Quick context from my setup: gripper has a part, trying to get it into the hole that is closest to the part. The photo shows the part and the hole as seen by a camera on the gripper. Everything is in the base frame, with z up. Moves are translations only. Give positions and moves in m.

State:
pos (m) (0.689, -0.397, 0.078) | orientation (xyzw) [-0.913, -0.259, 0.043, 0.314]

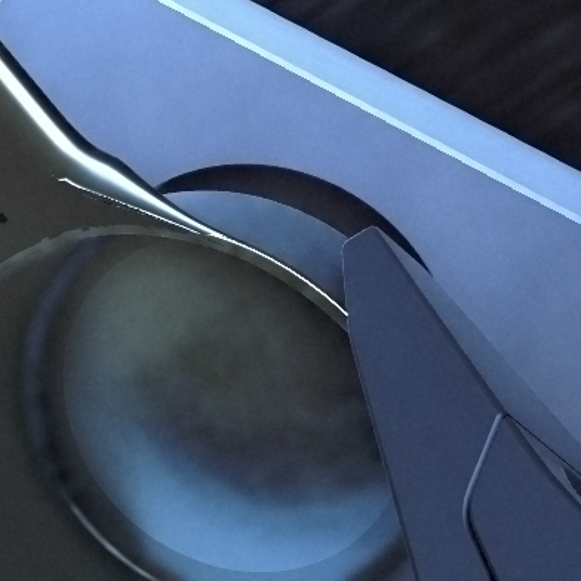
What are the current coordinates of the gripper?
(0.689, -0.397, 0.078)
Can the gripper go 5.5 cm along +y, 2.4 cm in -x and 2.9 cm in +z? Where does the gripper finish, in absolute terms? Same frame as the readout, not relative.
(0.665, -0.342, 0.107)
